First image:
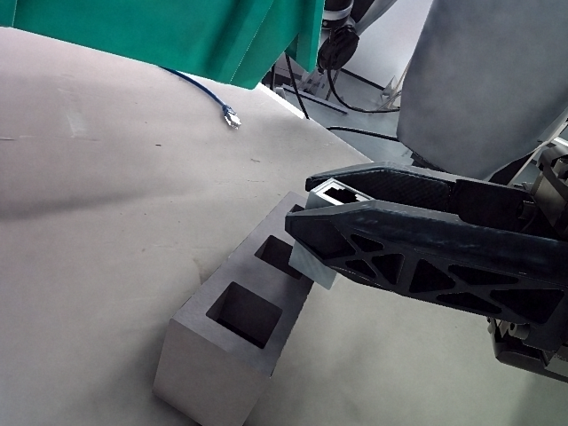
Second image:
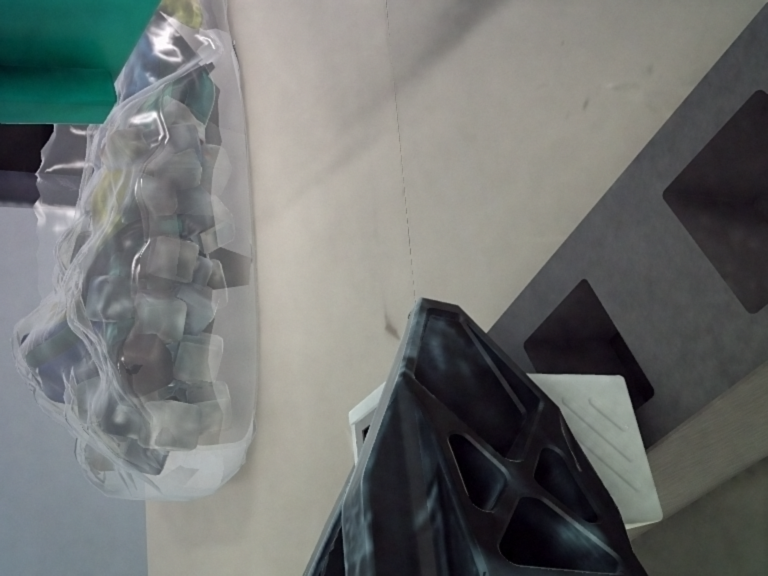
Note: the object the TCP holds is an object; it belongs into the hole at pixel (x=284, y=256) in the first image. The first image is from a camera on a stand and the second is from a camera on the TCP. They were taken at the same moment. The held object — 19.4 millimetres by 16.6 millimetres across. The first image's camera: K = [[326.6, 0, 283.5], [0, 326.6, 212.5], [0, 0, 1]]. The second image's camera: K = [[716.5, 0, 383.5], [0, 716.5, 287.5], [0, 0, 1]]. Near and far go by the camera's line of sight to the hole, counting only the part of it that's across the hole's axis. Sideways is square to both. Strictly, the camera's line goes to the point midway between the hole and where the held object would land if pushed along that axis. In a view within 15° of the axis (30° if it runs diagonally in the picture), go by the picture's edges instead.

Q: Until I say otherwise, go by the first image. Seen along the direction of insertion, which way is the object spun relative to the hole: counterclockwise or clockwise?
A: It's spun clockwise.
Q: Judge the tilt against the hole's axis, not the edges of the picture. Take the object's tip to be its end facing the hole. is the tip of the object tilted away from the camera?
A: yes
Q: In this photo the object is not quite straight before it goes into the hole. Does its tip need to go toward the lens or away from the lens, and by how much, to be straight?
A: Toward the lens, 3°
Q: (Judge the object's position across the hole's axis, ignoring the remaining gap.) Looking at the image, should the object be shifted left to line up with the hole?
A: Yes
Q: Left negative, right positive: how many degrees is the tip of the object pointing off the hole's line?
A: 7°
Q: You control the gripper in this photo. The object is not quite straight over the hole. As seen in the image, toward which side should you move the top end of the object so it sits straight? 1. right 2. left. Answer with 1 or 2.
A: 1
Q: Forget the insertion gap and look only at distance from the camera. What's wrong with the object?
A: Too close to the camera.
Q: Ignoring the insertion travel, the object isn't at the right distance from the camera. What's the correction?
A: Move it farther from the camera.
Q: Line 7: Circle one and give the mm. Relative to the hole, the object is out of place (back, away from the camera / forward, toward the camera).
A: Forward, toward the camera, 2 mm
